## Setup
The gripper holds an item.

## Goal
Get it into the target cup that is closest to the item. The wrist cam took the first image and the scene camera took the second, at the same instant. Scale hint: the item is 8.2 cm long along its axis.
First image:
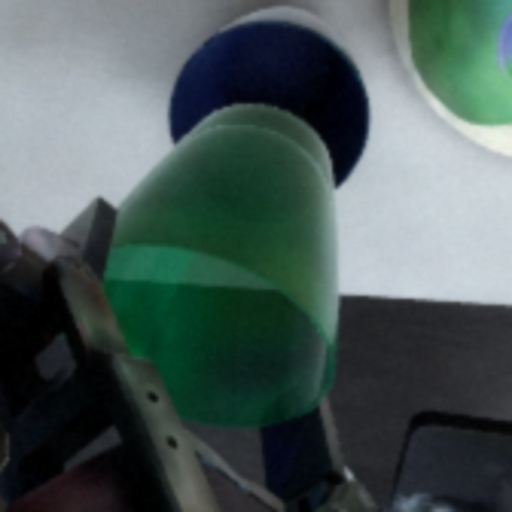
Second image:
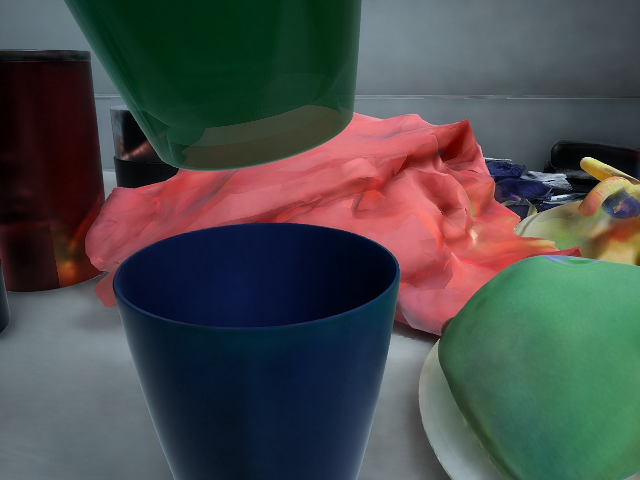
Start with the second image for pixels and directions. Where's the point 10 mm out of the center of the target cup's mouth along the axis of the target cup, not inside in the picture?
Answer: [259, 231]
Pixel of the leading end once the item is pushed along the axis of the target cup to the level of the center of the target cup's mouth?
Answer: [263, 265]
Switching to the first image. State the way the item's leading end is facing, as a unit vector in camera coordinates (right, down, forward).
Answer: [0.26, -0.73, 0.63]
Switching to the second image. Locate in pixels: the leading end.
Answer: [257, 133]
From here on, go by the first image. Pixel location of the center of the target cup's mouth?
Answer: [267, 125]
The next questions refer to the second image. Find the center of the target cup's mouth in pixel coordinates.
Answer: [261, 265]
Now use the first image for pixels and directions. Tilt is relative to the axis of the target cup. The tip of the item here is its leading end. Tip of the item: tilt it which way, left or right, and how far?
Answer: 3° to the left
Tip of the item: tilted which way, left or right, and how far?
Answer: 3° to the right
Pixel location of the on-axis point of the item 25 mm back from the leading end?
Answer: [242, 213]
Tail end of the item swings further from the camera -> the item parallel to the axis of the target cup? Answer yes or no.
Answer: No
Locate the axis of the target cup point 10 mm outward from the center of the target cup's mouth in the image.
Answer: [264, 135]
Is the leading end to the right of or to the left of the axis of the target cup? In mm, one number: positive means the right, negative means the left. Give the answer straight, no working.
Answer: 0.8
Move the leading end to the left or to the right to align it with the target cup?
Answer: Left
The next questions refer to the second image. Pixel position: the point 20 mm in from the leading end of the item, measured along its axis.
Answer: [238, 54]
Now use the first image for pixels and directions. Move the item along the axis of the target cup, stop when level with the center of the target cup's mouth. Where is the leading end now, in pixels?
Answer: [269, 125]
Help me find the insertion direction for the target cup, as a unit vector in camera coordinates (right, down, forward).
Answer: [0.17, -0.58, 0.80]
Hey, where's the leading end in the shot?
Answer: [258, 165]
